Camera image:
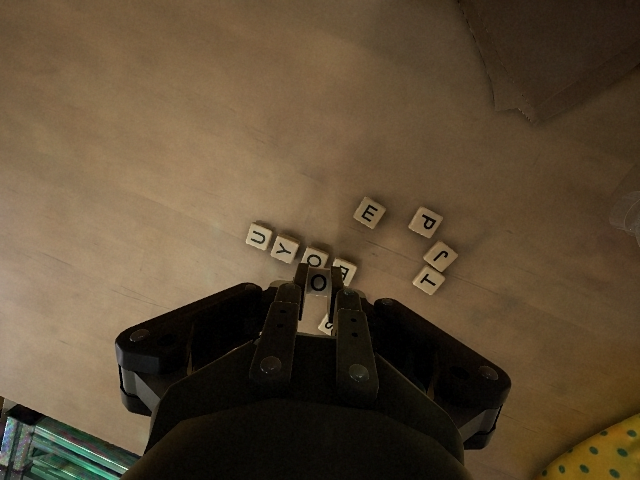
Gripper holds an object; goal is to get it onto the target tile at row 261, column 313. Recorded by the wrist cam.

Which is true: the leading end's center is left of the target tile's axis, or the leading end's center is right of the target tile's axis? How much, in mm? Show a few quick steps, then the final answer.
Leading end at [318, 280], target tile at [313, 261]
Gap along the axis ≈ 31.0 mm
Pushed straight on, it lands at [322, 265]
Its miss has a component of 9.8 px right
Scale that way ≈ 1.24 px/mm
Offset = 9.8 / 1.24 = 7.9 mm
=> 7.9 mm right
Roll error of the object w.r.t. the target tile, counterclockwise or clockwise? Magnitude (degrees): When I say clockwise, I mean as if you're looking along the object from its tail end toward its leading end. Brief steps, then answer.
Across its leading end, its midline runs from [305, 279] to [332, 282]
Matched to the target tile, that would run from [305, 275] to [331, 285]
So it's rolled about 16° counterclockwise
=> 16° counterclockwise
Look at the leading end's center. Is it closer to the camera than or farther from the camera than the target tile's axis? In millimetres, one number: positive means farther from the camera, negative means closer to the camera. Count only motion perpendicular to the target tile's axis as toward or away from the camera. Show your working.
Leading end at [318, 280], target tile at [313, 261]
Gap along the axis ≈ 31.0 mm
Pushed straight on, it lands at [322, 265]
Its miss has a component of 0.8 px farther from the camera
Scale that way ≈ 1.16 px/mm
Offset = 0.8 / 1.16 = 0.7 mm
=> 0.7
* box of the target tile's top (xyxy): [298, 246, 329, 275]
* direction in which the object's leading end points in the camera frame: [0.05, -0.11, 0.99]
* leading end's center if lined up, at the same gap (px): [308, 276]
